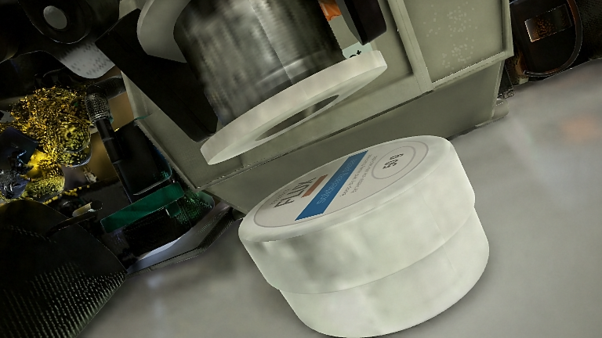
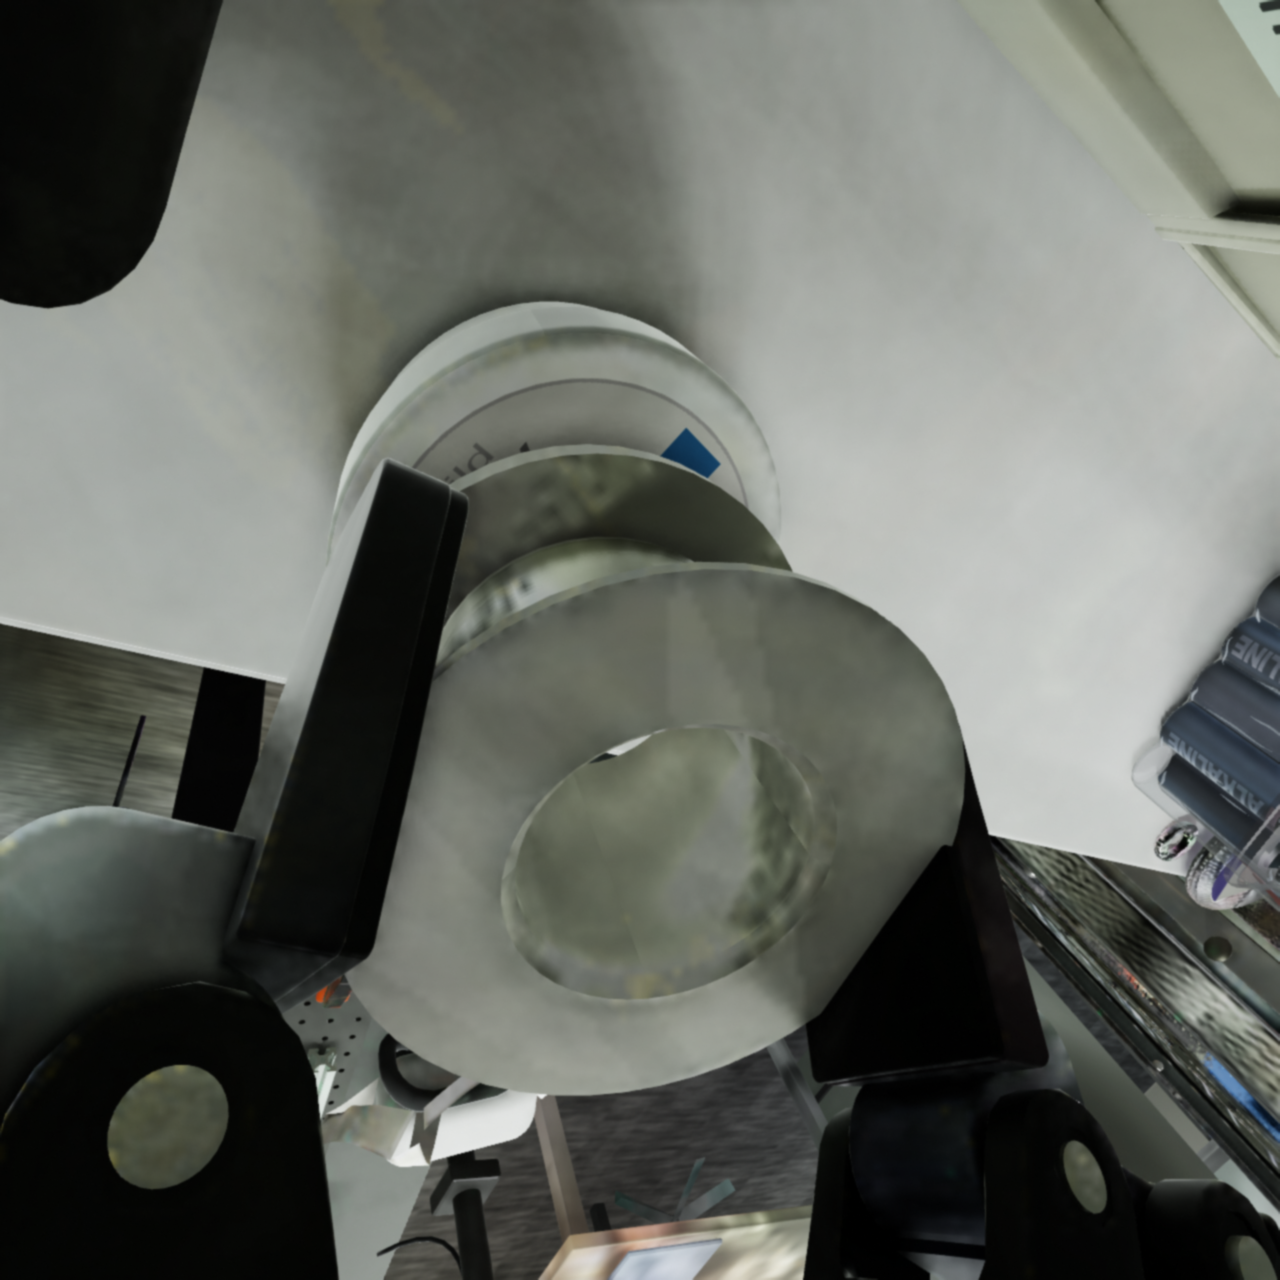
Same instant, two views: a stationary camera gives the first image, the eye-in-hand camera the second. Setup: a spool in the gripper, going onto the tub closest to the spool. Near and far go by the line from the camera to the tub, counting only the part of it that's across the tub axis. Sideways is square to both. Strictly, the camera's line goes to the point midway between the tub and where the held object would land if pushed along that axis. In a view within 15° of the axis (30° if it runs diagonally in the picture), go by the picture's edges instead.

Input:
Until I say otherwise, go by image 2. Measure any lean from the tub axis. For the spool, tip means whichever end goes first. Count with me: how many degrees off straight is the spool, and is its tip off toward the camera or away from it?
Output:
6 degrees, away from the camera.
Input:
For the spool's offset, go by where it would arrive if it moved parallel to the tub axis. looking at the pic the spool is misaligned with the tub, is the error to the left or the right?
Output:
to the left
